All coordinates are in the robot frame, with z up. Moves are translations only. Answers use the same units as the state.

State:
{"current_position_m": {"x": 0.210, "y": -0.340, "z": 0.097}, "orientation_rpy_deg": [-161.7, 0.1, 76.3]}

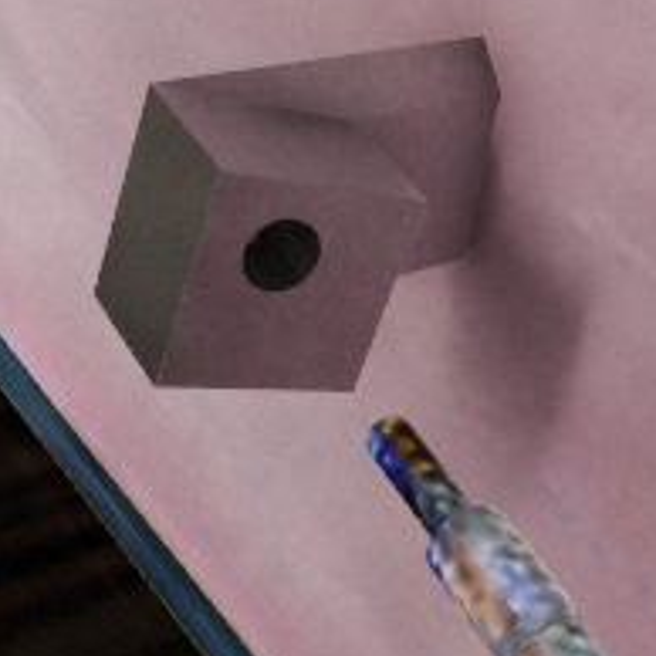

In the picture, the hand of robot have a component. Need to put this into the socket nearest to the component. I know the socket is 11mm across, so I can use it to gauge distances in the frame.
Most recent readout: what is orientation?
[-161.7, 0.1, 76.3]
